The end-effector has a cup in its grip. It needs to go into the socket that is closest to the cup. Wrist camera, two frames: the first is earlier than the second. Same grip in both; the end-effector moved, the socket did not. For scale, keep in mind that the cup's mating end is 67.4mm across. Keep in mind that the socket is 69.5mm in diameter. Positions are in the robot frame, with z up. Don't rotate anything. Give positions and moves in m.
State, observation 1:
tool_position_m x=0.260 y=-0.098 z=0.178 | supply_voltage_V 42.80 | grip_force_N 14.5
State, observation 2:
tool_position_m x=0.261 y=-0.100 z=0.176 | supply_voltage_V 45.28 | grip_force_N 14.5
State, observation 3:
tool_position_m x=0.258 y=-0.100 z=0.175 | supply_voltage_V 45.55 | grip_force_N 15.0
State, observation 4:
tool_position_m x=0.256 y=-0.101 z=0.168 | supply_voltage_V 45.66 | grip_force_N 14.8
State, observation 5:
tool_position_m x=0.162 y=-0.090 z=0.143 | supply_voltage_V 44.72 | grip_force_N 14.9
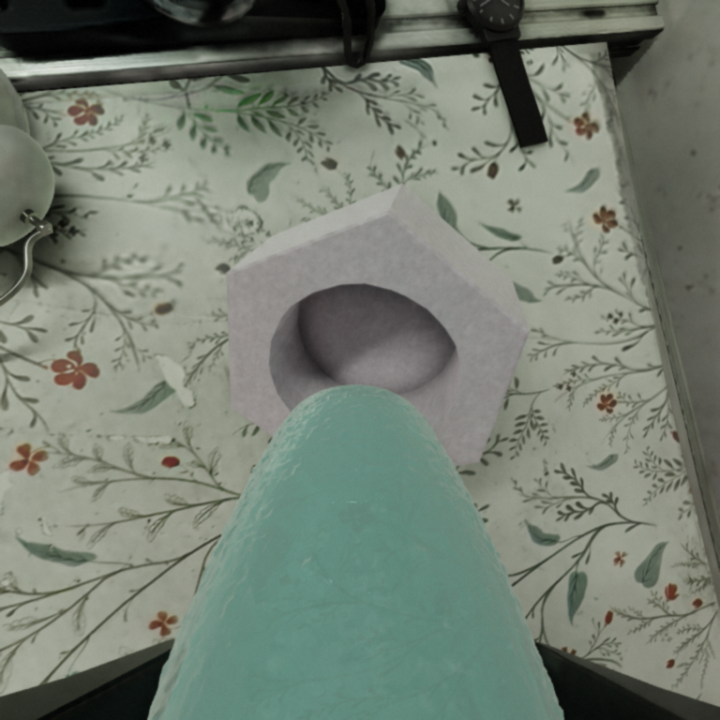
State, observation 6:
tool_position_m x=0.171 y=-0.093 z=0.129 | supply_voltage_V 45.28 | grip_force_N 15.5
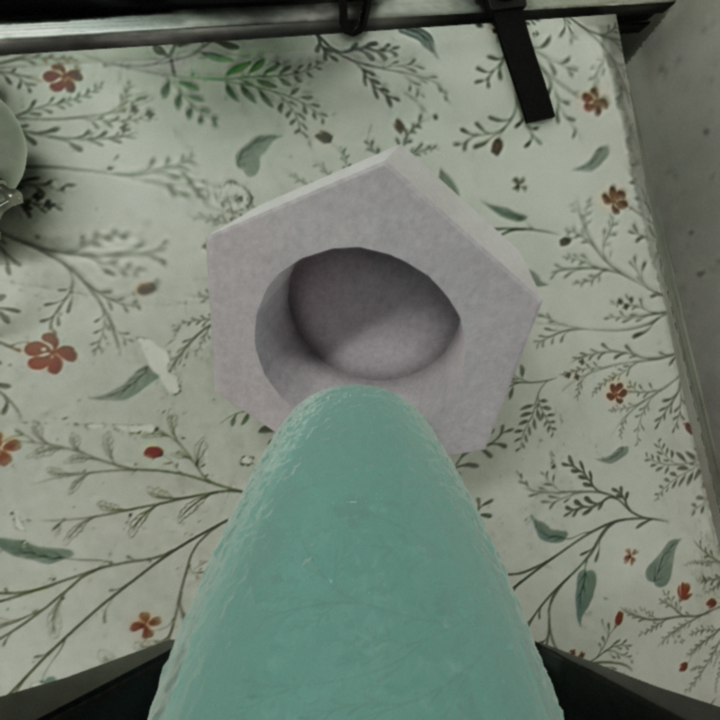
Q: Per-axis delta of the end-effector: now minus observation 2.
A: x=-0.090 y=0.007 z=-0.047
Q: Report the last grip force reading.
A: 15.5 N
